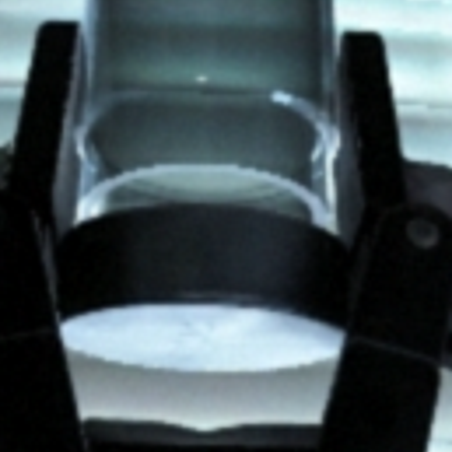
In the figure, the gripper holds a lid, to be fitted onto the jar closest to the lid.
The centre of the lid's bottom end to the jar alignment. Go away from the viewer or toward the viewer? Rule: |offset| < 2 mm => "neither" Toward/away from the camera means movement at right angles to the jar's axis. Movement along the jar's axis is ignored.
neither

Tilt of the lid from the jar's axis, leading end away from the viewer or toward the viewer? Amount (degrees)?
Toward, 5°
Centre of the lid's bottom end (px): x=204, y=255
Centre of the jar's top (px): x=202, y=222
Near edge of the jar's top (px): x=204, y=162
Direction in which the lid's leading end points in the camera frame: [0.04, -0.96, 0.27]
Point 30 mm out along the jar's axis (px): x=196, y=412
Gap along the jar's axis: 5.1 mm
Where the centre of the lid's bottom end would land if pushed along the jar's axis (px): x=205, y=224
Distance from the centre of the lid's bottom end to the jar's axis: 1.0 mm
